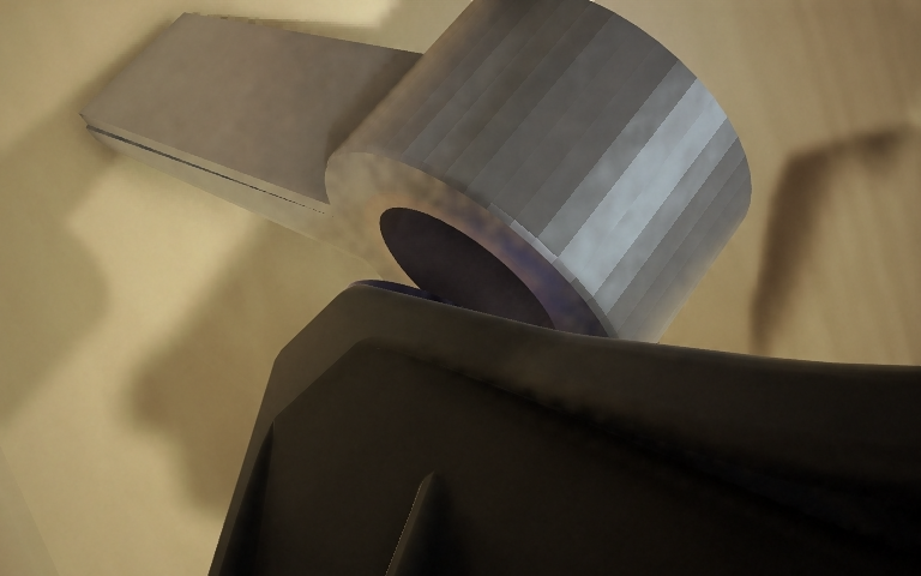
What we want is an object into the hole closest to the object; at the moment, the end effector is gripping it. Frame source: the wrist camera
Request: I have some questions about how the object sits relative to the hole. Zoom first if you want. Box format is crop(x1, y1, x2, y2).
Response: crop(170, 50, 560, 440)
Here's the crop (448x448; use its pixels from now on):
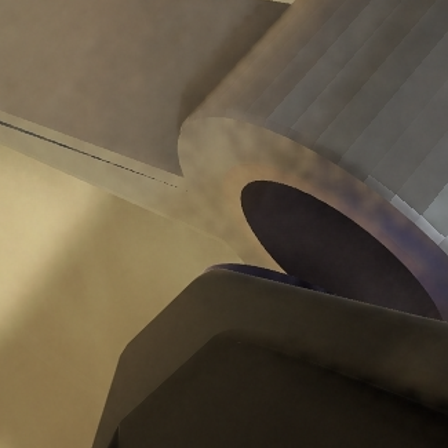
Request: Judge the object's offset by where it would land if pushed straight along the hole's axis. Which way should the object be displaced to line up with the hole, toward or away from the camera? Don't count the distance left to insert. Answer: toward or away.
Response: toward
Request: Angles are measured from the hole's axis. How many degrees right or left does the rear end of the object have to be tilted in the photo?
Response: 15° left.
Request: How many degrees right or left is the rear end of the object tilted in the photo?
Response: 15° right.
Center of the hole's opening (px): (340, 270)
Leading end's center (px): (301, 318)
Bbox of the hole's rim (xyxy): [241, 180, 445, 353]
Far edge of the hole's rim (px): (316, 300)
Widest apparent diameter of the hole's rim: 254 px
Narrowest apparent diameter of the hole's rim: 86 px
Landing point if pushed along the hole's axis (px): (333, 279)
